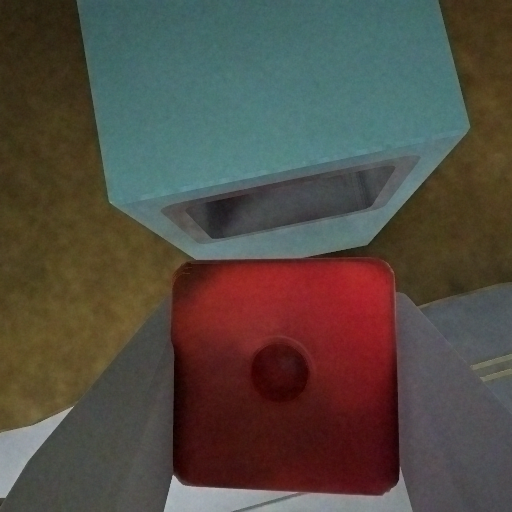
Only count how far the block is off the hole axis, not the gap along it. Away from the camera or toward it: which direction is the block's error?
Toward the camera.

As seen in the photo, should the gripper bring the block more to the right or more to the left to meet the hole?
It should bring it more to the right.

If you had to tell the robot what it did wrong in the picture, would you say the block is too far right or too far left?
I'd say it's too far left.

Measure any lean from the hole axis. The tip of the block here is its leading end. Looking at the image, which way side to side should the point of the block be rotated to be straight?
Left

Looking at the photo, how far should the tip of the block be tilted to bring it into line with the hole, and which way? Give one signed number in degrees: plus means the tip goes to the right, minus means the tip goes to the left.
-11°
